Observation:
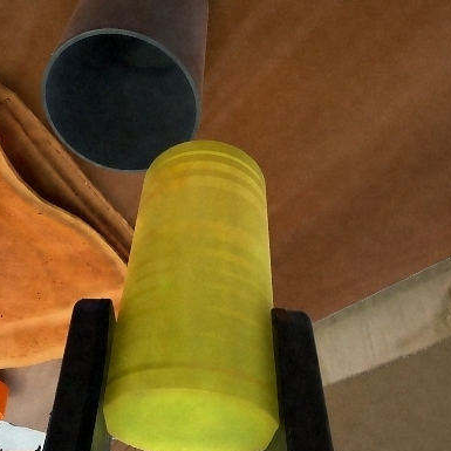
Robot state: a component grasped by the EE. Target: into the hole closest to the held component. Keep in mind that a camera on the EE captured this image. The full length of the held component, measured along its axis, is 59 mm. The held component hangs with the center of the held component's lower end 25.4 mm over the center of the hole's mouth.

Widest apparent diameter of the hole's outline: 155 px
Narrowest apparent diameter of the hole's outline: 131 px
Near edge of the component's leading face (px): (218, 140)
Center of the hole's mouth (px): (120, 110)
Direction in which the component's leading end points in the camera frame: [0.10, -0.77, 0.63]

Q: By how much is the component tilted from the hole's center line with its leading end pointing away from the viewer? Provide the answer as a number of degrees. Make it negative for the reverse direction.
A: 2

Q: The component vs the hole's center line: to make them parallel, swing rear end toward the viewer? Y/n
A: No
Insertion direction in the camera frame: [0.10, -0.79, 0.61]
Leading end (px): (203, 191)

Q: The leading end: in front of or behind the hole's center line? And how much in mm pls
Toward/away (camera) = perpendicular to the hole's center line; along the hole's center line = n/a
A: 1 mm behind
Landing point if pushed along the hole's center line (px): (208, 129)
